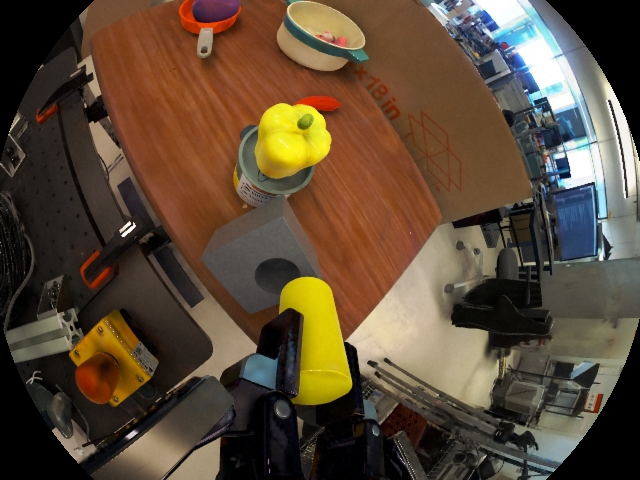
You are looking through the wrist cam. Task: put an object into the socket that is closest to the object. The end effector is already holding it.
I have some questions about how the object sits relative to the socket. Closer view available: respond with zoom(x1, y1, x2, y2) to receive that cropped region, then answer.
zoom(170, 220, 410, 460)
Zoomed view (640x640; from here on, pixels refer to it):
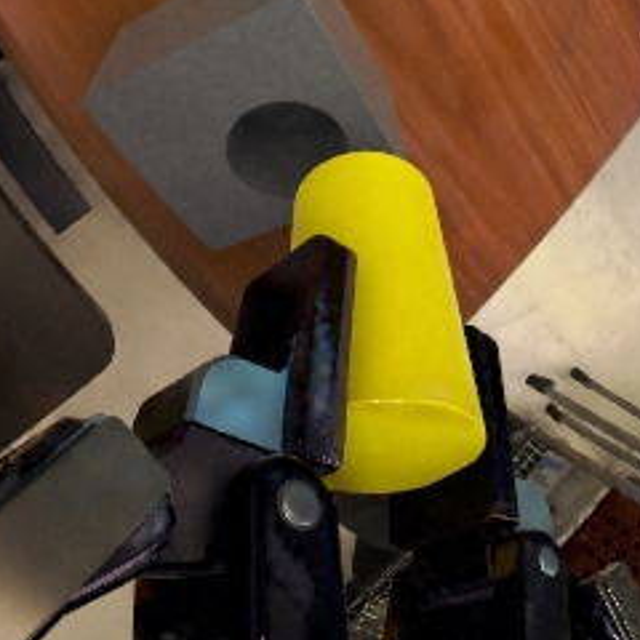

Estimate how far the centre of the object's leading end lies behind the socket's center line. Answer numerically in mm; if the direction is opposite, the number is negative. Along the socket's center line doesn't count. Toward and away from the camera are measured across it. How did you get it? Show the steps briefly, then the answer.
Leading end at (364, 207), socket at (287, 152)
Gap along the axis ≈ 29.1 mm
Pushed straight in, it lands at (354, 127)
Its miss has a component of 23.2 px toward the viewer
Scale that way ≈ 3.13 px/mm
Offset = 23.2 / 3.13 = 7.4 mm
Final answer: -7.4

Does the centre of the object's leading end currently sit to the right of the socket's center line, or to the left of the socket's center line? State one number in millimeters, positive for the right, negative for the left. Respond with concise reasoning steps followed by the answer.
Leading end at (364, 207), socket at (287, 152)
Gap along the axis ≈ 29.1 mm
Pushed straight in, it lands at (354, 127)
Its miss has a component of 68.1 px to the right
Scale that way ≈ 3.95 px/mm
Offset = 68.1 / 3.95 = 17.2 mm
Final answer: 17.2

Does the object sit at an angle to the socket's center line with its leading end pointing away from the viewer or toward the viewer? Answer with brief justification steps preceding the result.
If it were straight, the object would be seen about 44° from end-on
It's seen about 39° from end-on
Its tail end leans 44 - 39 = 5° toward the viewer, so its leading end points away from the viewer
Final answer: away

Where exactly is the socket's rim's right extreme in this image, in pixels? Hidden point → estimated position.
(349, 150)

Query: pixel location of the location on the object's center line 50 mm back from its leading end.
(379, 408)

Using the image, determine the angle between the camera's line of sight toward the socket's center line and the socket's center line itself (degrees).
39°

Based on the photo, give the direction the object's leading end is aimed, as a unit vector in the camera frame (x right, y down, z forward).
[-0.09, -0.41, 0.91]

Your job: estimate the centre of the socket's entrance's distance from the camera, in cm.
15.6 cm

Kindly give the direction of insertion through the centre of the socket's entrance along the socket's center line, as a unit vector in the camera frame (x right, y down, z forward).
[-0.13, -0.49, 0.86]

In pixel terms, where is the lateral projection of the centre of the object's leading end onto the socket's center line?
(285, 235)

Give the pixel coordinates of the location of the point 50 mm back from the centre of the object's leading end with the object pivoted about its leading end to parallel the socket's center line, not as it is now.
(394, 421)

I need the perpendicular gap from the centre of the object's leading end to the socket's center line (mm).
18.8 mm
